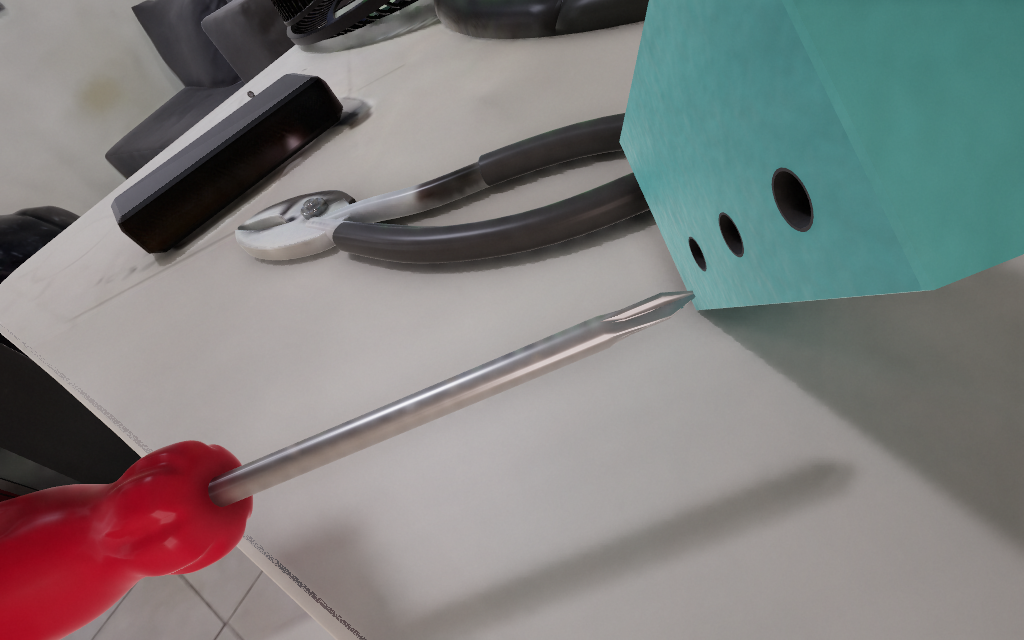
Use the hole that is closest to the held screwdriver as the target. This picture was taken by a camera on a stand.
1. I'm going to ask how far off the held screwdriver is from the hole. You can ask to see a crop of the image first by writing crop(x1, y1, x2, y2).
crop(470, 180, 820, 530)
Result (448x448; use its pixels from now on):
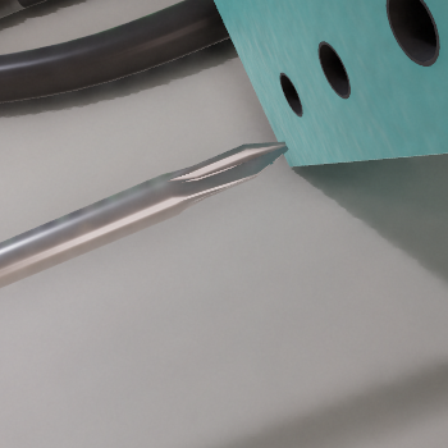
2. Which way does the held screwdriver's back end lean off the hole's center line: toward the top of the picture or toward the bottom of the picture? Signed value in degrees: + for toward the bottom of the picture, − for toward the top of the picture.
-0.6
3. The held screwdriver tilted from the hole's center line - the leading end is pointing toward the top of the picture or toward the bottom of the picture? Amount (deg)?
down, 0.6°
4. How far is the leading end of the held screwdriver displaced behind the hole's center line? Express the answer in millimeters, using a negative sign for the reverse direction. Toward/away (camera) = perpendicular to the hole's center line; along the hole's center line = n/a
+3.5
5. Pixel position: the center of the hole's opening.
(333, 70)
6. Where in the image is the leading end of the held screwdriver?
(286, 146)
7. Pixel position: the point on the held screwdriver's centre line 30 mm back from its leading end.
(72, 234)
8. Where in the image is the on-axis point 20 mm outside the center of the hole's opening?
(180, 137)
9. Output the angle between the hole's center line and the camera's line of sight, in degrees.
71.7°
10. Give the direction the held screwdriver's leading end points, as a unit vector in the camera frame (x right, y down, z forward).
[0.91, -0.39, -0.11]
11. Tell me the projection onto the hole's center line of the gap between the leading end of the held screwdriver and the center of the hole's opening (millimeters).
8.0 mm
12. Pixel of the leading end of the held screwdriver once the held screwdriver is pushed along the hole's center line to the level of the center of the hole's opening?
(346, 120)
